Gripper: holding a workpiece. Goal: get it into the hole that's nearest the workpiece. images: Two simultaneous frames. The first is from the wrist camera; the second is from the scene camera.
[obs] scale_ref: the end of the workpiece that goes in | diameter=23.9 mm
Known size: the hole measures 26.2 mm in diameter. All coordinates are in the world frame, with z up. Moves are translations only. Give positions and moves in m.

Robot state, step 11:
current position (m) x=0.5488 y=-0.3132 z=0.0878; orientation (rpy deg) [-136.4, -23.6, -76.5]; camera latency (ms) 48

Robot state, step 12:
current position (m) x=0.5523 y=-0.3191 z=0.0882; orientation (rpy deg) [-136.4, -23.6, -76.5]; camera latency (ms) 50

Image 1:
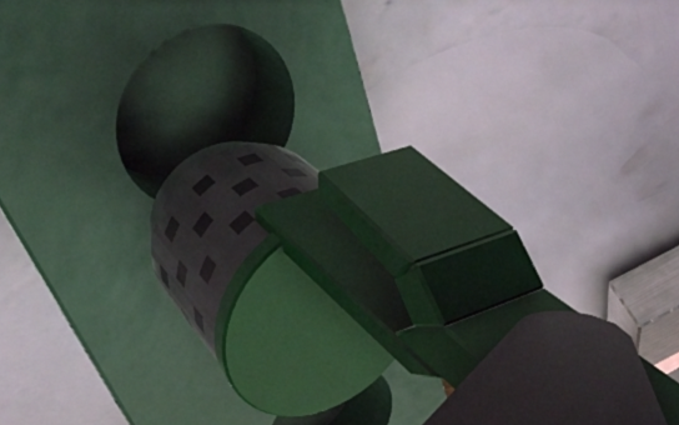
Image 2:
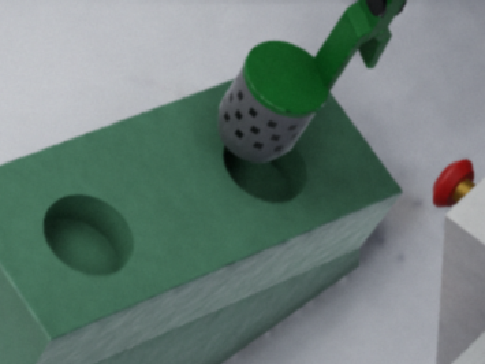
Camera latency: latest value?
50 ms
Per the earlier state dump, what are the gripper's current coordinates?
x=0.5523 y=-0.3191 z=0.0882
